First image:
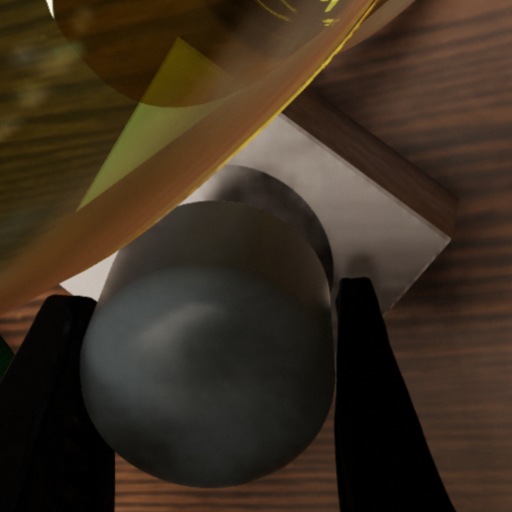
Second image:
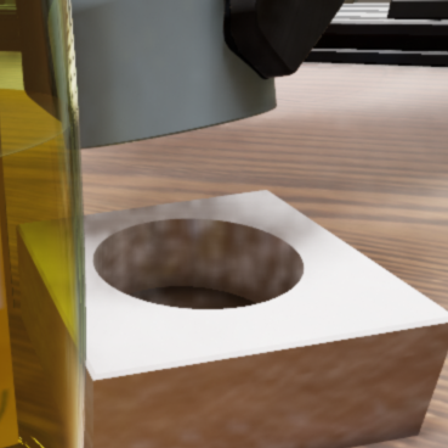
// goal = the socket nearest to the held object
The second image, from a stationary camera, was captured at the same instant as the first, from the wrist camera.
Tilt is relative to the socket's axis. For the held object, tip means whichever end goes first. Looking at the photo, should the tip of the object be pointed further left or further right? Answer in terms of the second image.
It should be pointed further left.
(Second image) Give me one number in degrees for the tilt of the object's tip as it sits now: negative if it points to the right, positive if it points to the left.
-11°
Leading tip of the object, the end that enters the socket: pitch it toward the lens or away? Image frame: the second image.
Away
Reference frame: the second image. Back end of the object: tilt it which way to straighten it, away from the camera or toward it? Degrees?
Toward the camera, 12°
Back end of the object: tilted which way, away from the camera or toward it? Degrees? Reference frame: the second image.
Away from the camera, 12°
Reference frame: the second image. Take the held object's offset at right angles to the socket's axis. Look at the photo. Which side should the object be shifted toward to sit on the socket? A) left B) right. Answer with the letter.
B
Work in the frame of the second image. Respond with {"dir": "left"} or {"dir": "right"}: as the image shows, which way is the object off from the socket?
{"dir": "left"}
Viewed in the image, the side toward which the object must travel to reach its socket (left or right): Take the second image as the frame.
Right
